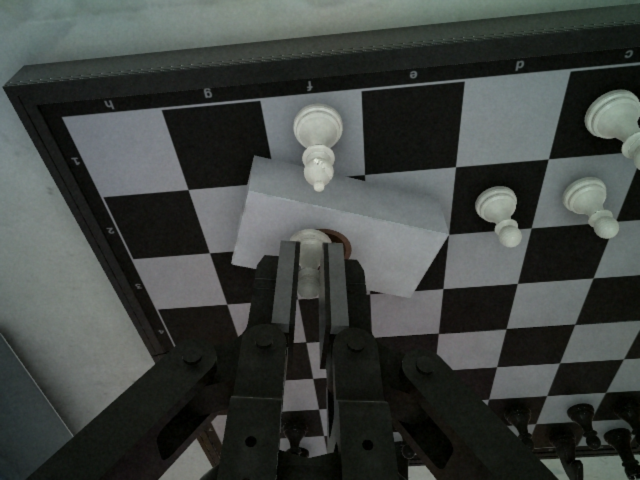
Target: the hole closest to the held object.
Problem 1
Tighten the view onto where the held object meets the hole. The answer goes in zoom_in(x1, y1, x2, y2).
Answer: zoom_in(230, 200, 390, 360)
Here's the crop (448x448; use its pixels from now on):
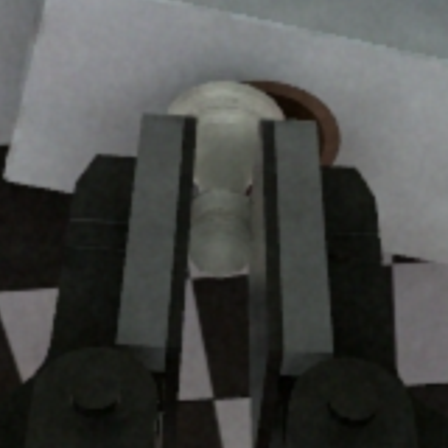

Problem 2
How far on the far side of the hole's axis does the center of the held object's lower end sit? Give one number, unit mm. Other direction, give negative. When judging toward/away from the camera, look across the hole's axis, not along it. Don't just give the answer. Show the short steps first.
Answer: Leading end at (225, 124), hole at (258, 142)
Gap along the axis ≈ 2.5 mm
Pushed straight in, it lands at (225, 111)
Its miss has a component of 30.6 px toward the camera
Scale that way ≈ 5.39 px/mm
Offset = 30.6 / 5.39 = 5.7 mm
=> -5.7

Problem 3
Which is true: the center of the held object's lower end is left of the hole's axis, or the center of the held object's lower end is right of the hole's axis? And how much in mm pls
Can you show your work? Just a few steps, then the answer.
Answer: Leading end at (225, 124), hole at (258, 142)
Gap along the axis ≈ 2.5 mm
Pushed straight in, it lands at (225, 111)
Its miss has a component of 33.6 px left
Scale that way ≈ 7.35 px/mm
Offset = 33.6 / 7.35 = 4.6 mm
=> 4.6 mm left

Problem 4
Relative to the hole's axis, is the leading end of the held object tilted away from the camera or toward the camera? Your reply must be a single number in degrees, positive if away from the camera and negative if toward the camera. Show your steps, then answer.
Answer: If it were straight, the held object would be seen about 43° from end-on
It's seen about 42° from end-on
Its rear end leans 43 - 42 = 1° toward the camera, so its leading end points away from the camera
=> 1

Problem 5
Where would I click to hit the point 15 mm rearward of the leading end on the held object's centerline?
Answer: (222, 204)

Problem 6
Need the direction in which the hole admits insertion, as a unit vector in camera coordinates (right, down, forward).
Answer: [-0.01, -0.67, 0.74]

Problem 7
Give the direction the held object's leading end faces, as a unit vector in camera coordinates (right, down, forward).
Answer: [0.01, -0.67, 0.75]

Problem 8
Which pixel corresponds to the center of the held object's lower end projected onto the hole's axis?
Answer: (259, 154)
